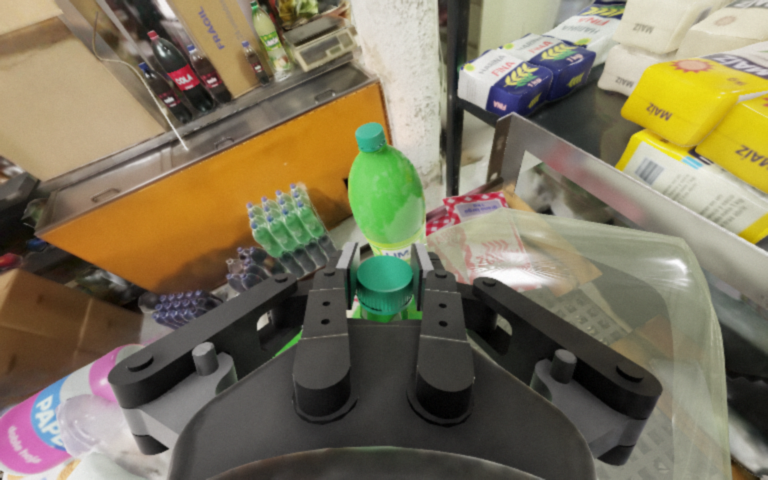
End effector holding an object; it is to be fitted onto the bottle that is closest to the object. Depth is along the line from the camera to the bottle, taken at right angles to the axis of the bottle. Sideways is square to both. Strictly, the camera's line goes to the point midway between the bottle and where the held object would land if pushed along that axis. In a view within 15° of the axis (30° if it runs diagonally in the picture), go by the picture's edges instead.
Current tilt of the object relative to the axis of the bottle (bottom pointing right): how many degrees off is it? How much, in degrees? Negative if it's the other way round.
-18
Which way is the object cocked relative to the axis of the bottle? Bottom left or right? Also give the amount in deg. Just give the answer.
18 degrees left
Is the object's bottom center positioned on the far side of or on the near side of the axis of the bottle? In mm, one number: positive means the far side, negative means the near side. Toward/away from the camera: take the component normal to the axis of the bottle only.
-3
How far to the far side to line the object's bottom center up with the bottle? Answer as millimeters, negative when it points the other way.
3
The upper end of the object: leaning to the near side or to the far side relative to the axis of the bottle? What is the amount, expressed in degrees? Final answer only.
13 degrees to the far side
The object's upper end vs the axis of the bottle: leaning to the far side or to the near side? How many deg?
13 degrees to the far side
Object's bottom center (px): (384, 293)
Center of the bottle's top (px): (378, 306)
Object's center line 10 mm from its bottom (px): (384, 280)
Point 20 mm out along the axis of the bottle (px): (371, 293)
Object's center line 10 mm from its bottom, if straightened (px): (380, 285)
